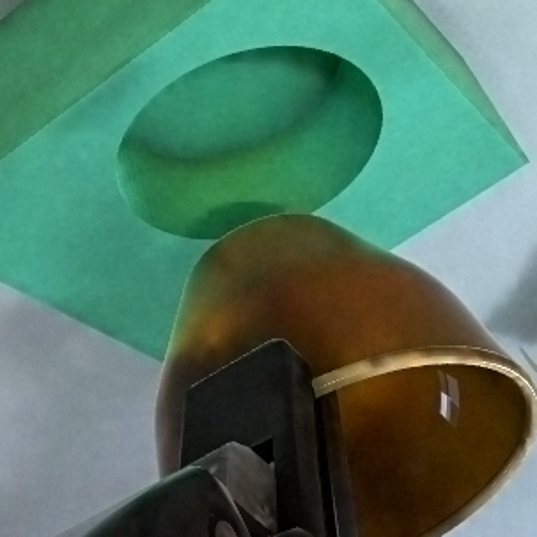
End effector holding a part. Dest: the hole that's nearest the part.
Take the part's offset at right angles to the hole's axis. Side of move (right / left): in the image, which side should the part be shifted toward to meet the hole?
Right

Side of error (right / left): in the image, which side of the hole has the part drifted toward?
Left

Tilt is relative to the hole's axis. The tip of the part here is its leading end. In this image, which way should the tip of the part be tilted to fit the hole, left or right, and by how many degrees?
Right, 5 degrees

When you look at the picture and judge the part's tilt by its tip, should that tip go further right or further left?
The tip should go further right.

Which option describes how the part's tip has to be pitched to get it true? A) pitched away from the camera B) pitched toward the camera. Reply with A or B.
B
